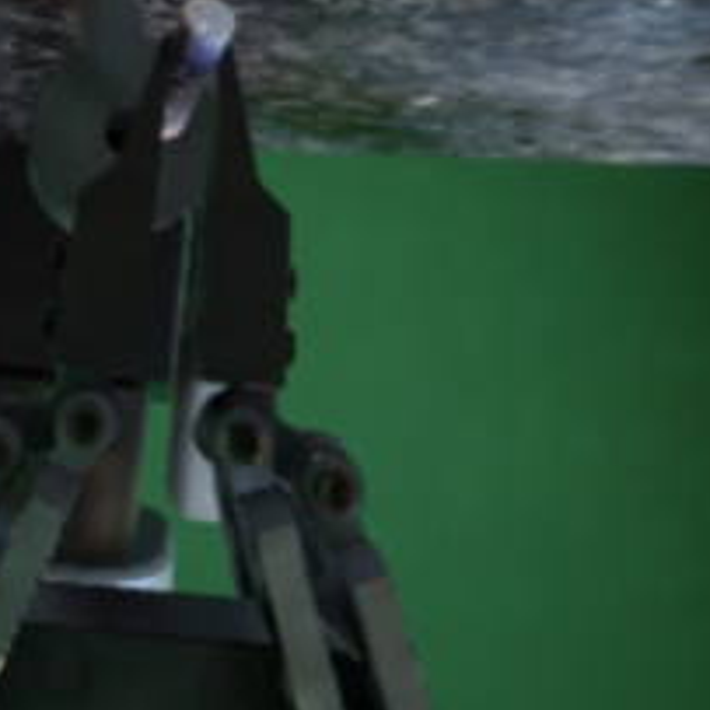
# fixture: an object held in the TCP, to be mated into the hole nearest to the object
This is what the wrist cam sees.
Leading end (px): (161, 119)
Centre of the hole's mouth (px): (129, 130)
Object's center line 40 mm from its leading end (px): (202, 30)
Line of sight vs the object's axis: 26.3°
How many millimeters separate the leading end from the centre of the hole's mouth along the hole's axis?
Unclear when looking along the axis: about 8 to 27 mm. A look from the side would settle it.
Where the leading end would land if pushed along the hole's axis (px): (154, 128)
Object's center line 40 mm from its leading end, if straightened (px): (200, 69)
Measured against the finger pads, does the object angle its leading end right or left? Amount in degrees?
Left, 6.3°
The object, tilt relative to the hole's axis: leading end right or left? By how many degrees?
Left, 0.8°
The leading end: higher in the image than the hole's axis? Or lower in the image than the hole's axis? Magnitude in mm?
Higher, 0.8 mm
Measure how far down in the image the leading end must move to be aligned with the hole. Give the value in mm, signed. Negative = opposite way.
0.8
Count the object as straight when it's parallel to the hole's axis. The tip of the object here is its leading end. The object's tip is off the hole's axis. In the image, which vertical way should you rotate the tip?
Up
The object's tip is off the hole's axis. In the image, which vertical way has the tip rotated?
Down
